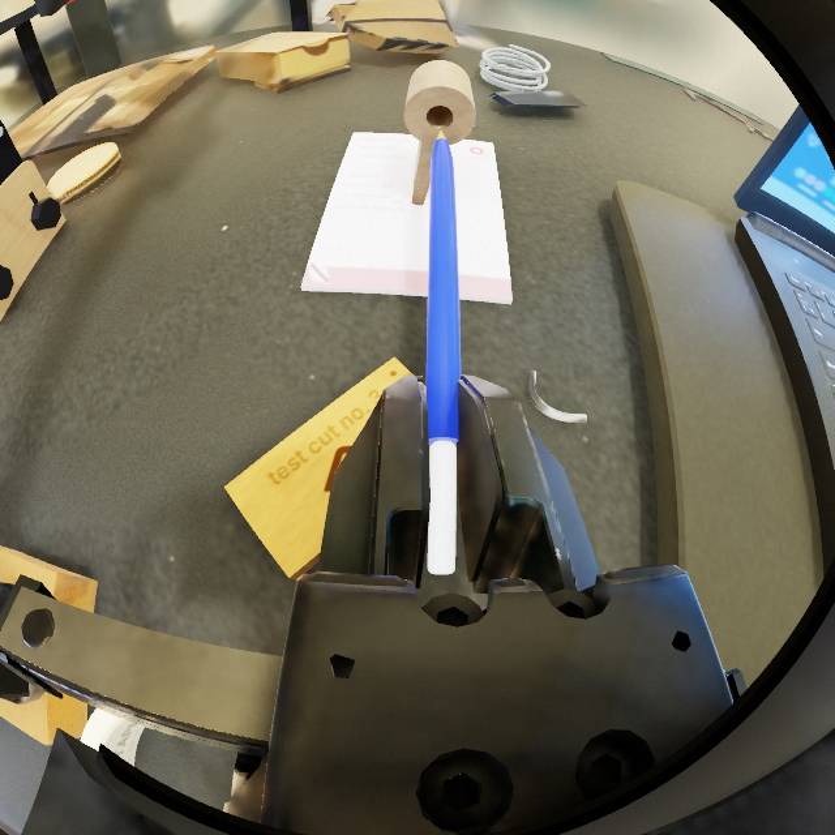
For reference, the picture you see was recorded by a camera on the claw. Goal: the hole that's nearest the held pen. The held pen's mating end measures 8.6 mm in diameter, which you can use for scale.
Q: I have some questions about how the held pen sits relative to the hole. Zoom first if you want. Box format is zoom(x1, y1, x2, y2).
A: zoom(390, 50, 530, 190)
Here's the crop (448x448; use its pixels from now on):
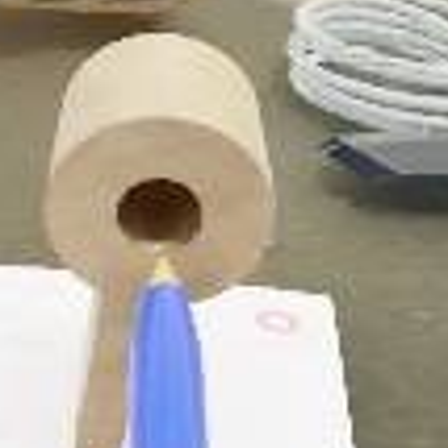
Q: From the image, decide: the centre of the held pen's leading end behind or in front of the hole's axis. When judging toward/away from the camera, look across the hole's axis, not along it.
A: behind
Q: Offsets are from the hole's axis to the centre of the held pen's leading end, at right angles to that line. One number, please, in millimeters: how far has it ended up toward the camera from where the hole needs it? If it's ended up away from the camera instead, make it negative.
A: -6.7 mm
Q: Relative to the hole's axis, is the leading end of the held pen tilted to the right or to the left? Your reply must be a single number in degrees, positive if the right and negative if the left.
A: -1
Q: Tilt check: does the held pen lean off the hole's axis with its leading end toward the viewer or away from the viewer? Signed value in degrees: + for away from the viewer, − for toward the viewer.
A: -6
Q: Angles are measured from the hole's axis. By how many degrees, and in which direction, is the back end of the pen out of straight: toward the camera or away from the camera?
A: 6°, away from the camera
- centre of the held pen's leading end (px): (162, 259)
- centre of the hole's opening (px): (159, 215)
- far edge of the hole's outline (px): (159, 252)
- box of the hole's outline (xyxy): [116, 178, 203, 251]
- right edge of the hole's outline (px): (203, 216)
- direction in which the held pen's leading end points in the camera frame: [0.03, -0.94, 0.34]
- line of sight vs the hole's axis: 23°
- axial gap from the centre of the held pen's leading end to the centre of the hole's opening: 0.3 mm
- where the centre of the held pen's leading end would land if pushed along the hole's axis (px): (162, 258)
